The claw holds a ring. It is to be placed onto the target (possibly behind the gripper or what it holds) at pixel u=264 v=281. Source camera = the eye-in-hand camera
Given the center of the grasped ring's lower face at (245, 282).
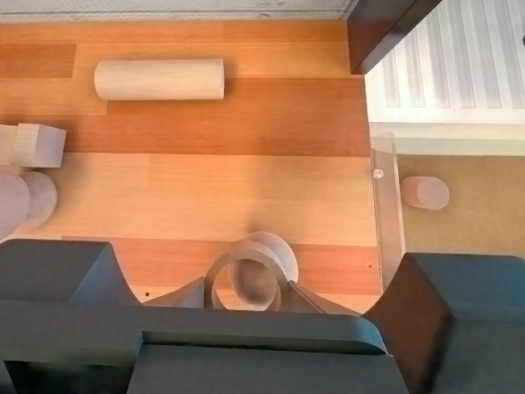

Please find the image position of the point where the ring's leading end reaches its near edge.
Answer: (243, 240)

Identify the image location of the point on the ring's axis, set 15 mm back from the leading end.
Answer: (246, 295)

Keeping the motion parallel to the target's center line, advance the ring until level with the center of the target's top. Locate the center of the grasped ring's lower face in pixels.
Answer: (246, 280)
